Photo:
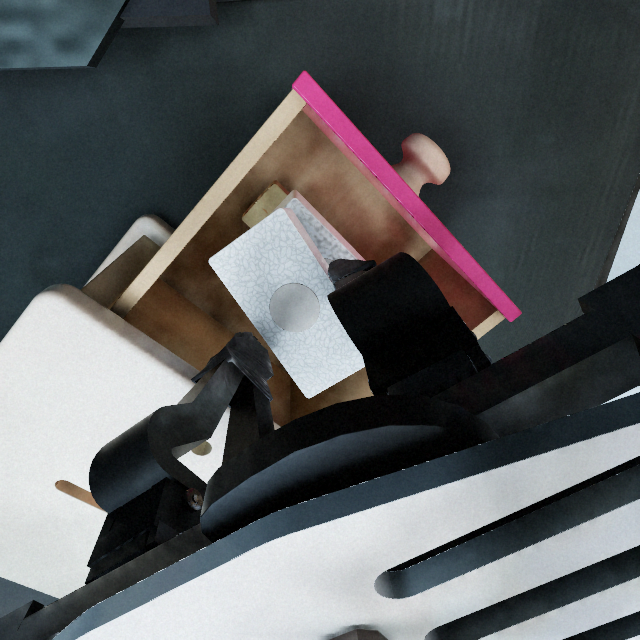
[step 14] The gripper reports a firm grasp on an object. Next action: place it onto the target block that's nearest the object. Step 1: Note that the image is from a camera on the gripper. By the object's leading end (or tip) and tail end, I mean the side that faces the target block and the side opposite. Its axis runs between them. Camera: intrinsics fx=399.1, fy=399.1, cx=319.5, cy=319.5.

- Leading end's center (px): (301, 298)
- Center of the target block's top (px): (322, 280)
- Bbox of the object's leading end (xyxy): [222, 206, 378, 380]
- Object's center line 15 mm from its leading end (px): (297, 306)
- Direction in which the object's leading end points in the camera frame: [0.08, -0.26, 0.96]
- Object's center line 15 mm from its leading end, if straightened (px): (302, 313)
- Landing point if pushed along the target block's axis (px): (301, 290)
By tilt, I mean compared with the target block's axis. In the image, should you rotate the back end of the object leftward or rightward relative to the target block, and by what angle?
Rightward, 6.8°
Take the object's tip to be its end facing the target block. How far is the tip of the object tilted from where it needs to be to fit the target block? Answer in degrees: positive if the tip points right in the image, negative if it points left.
+6.8°
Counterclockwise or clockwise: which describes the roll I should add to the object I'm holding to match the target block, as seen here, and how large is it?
Counterclockwise, 10.8°.
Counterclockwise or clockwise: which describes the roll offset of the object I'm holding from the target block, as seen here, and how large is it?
Clockwise, 10.8°.
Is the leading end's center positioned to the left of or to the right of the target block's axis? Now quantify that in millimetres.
Left, 10.4 mm
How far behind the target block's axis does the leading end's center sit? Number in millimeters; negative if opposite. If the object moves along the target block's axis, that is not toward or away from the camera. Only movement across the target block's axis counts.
+3.7
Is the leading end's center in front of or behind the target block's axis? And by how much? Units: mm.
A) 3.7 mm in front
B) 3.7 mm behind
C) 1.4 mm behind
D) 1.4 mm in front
B
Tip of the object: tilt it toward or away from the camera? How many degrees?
Toward, 13.1°
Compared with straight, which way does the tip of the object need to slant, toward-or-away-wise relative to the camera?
Toward the camera
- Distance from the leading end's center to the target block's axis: 11.0 mm
